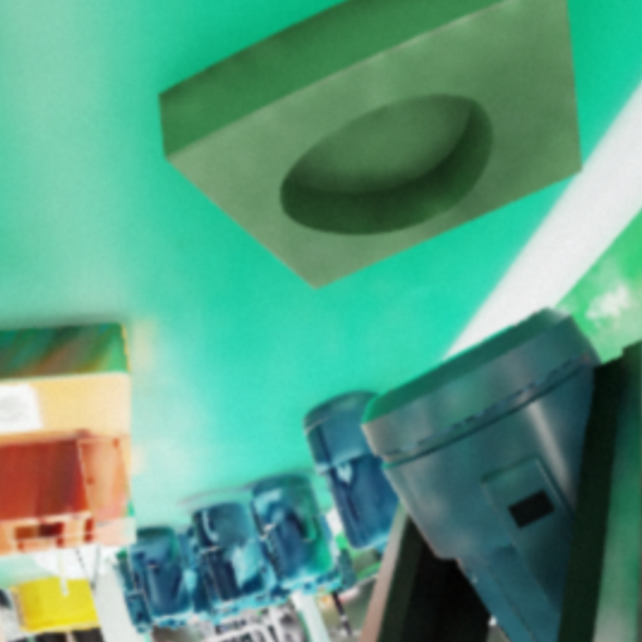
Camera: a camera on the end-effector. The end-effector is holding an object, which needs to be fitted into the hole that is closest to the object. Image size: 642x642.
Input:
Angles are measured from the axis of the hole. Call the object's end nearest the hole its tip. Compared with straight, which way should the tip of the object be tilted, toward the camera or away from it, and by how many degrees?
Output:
Away from the camera, 18°
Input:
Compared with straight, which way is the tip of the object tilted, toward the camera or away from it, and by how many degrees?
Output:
Toward the camera, 18°
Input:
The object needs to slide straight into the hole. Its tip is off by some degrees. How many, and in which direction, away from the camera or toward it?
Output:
18 degrees, toward the camera.
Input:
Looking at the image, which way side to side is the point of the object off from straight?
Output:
Left
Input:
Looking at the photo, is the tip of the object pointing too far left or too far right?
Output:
It's pointing too far left.
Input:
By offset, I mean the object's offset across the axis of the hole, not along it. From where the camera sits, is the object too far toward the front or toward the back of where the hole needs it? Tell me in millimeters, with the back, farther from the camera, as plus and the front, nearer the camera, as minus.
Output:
+2.8 mm
